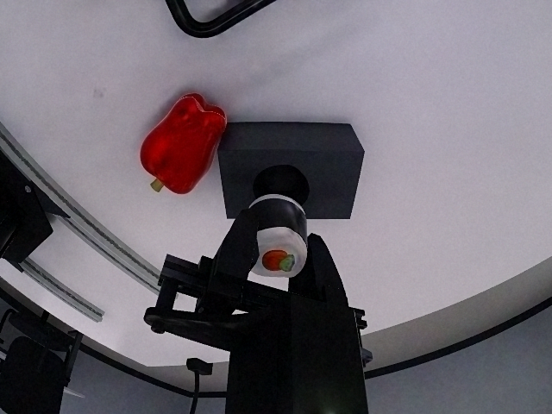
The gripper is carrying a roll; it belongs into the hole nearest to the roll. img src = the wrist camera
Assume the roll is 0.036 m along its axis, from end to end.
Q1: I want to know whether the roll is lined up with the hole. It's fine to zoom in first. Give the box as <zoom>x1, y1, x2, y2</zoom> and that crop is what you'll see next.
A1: <zoom>190, 120, 360, 290</zoom>
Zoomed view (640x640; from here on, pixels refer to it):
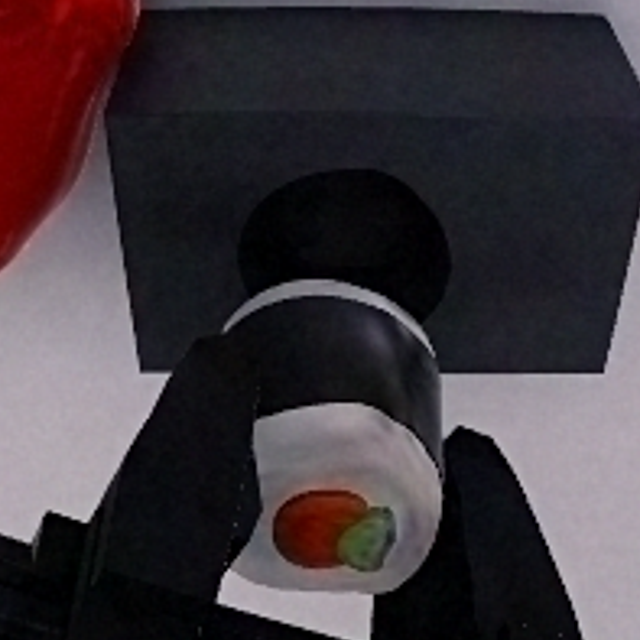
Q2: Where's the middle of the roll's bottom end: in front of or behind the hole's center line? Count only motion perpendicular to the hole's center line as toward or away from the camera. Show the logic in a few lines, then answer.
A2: Leading end at (327,362), hole at (348,262)
Gap along the axis ≈ 26.8 mm
Pushed straight in, it lands at (327,255)
Its miss has a component of 7.3 px toward the viewer
Scale that way ≈ 4.64 px/mm
Offset = 7.3 / 4.64 = 1.6 mm
So: in front
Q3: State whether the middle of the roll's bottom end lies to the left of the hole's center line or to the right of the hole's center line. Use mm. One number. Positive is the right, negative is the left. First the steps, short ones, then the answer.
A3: Leading end at (327,362), hole at (348,262)
Gap along the axis ≈ 26.8 mm
Pushed straight in, it lands at (327,255)
Its miss has a component of 20.6 px to the left
Scale that way ≈ 5.83 px/mm
Offset = 20.6 / 5.83 = 3.5 mm
So: -3.5
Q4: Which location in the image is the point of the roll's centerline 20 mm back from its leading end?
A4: (326,459)
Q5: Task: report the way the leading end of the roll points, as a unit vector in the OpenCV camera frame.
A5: [0.01, -0.65, 0.76]
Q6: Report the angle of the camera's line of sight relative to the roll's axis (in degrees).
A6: 43
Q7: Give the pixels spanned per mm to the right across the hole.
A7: 5.8
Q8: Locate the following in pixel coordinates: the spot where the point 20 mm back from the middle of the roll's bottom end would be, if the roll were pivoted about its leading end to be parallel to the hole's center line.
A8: (327,460)
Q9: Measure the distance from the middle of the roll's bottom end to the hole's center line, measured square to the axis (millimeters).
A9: 3.9
